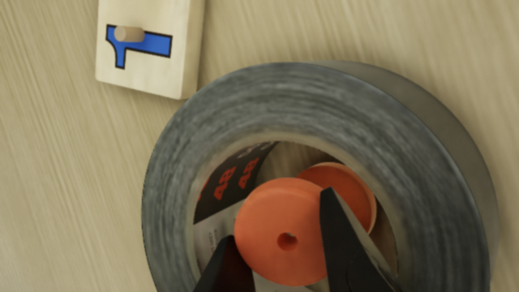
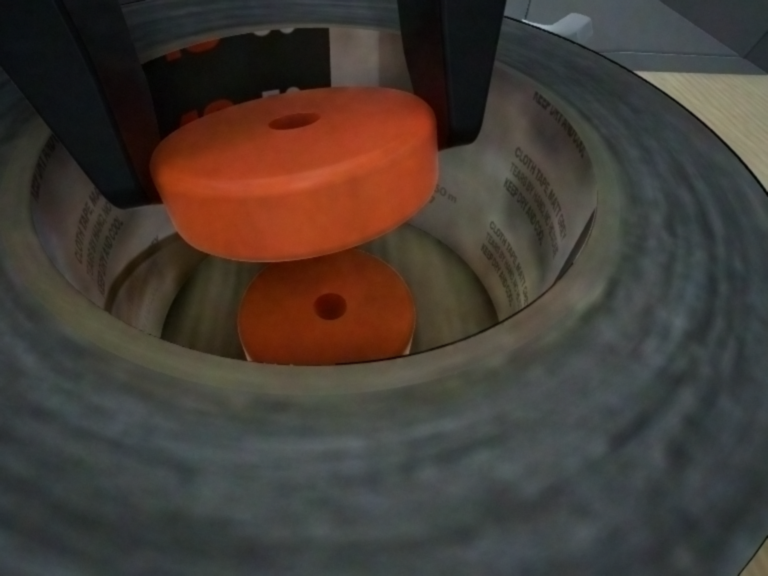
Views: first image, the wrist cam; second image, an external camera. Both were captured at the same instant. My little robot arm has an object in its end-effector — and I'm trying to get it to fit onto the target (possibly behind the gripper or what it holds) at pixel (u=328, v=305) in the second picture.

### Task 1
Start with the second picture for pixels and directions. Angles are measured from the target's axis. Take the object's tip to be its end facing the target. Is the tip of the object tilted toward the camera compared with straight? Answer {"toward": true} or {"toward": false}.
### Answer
{"toward": true}
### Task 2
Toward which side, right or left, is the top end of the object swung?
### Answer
left
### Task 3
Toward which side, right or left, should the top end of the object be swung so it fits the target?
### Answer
right
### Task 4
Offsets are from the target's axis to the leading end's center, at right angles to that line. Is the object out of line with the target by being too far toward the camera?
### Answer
Yes
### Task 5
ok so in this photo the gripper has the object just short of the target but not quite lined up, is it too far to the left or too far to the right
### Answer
too far to the left
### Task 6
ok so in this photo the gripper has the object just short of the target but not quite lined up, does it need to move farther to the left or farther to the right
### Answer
farther to the right
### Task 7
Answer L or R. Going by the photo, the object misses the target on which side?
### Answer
L
